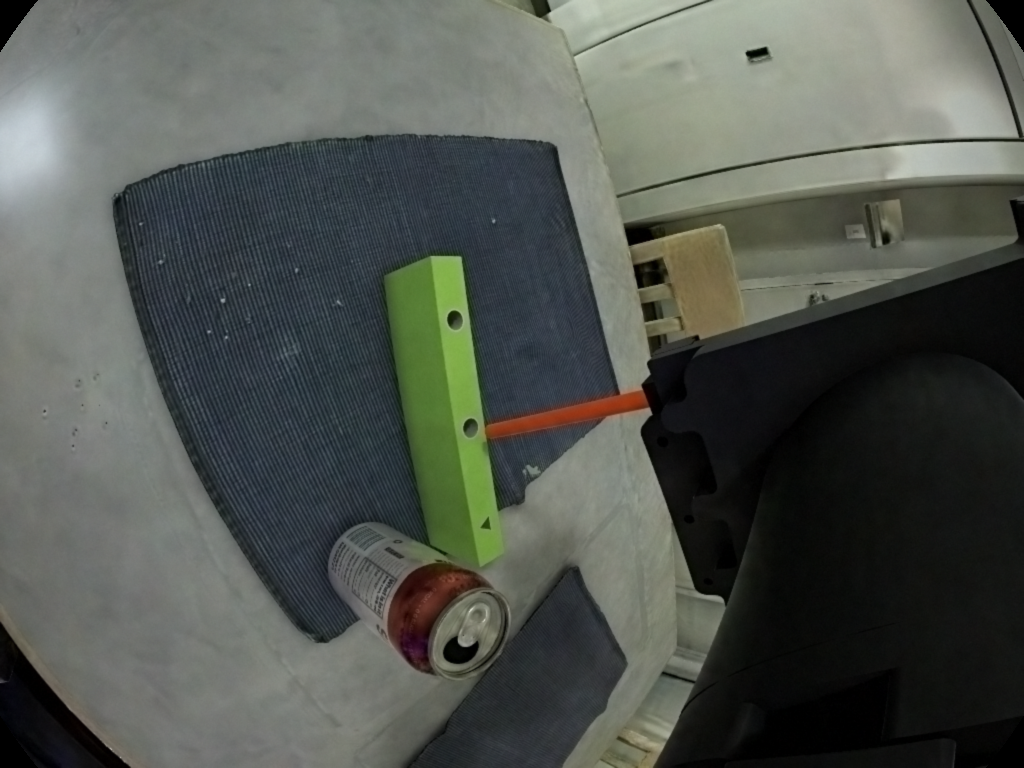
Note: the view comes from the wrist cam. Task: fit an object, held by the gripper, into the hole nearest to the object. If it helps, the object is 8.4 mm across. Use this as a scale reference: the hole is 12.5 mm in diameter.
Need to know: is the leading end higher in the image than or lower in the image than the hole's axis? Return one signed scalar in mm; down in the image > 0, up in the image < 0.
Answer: 0.9
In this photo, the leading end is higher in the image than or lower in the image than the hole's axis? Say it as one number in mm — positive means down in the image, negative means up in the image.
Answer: 0.9
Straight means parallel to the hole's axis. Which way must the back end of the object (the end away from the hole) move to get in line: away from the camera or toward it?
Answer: Away from the camera
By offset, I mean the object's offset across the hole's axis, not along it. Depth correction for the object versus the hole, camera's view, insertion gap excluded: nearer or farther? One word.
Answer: farther
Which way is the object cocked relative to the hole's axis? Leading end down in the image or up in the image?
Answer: down
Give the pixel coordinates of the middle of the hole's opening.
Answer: (470, 428)
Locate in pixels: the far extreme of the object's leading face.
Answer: (495, 432)
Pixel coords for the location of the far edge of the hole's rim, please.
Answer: (478, 428)
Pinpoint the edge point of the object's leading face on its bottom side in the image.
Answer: (489, 438)
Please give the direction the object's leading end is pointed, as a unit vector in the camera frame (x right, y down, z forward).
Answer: [-0.68, 0.21, 0.71]
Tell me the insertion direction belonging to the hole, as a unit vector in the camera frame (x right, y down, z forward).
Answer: [-0.72, 0.00, 0.70]
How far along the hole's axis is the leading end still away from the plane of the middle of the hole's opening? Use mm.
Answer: 19.9 mm
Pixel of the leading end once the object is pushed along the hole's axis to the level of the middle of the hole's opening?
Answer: (468, 429)
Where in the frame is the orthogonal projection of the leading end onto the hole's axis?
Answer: (491, 430)
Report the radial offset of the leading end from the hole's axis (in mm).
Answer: 1.9 mm
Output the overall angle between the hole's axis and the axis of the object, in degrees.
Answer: 12°
